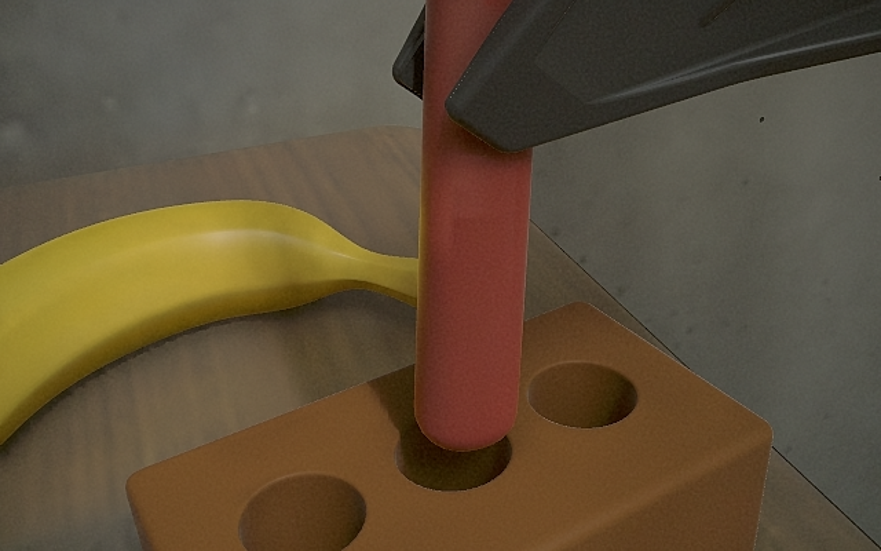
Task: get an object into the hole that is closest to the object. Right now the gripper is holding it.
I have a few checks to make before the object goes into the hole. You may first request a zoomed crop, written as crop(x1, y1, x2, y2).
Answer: crop(210, 81, 680, 551)
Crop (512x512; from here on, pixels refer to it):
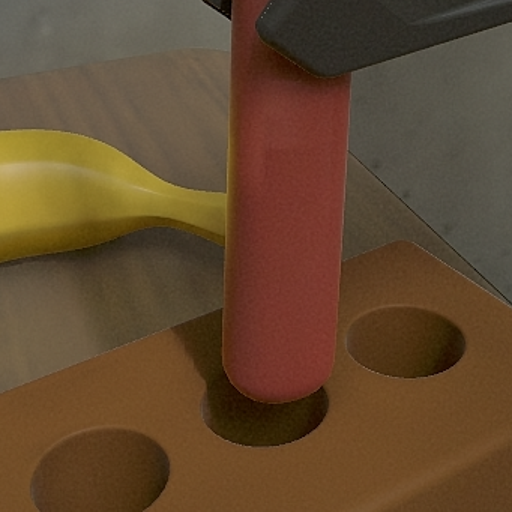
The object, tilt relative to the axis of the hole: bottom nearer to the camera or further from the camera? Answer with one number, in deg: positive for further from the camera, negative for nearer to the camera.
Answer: -3
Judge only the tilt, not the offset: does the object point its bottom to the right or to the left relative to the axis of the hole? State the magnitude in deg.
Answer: Left, 2°
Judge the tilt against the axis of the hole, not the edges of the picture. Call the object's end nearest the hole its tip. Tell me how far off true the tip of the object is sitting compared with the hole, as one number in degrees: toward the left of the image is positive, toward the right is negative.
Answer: 2°
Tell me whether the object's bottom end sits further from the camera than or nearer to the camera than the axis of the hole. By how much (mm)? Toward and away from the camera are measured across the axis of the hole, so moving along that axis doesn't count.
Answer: Further, 0.5 mm
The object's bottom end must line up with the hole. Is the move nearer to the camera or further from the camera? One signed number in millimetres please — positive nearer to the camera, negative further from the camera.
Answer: 0.5
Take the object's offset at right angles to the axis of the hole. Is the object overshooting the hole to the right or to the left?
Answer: right
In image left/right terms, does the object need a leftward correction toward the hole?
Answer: Yes
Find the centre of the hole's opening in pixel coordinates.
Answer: (263, 401)
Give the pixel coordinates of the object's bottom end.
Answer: (276, 387)
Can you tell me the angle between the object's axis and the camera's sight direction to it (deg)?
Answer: 53°
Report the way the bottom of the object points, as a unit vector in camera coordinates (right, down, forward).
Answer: [0.00, 0.89, 0.45]
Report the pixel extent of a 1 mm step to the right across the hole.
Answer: 6.4
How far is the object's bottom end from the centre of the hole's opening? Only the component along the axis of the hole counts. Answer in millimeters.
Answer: 2.3 mm
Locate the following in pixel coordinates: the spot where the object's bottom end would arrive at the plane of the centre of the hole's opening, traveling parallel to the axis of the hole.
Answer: (277, 399)
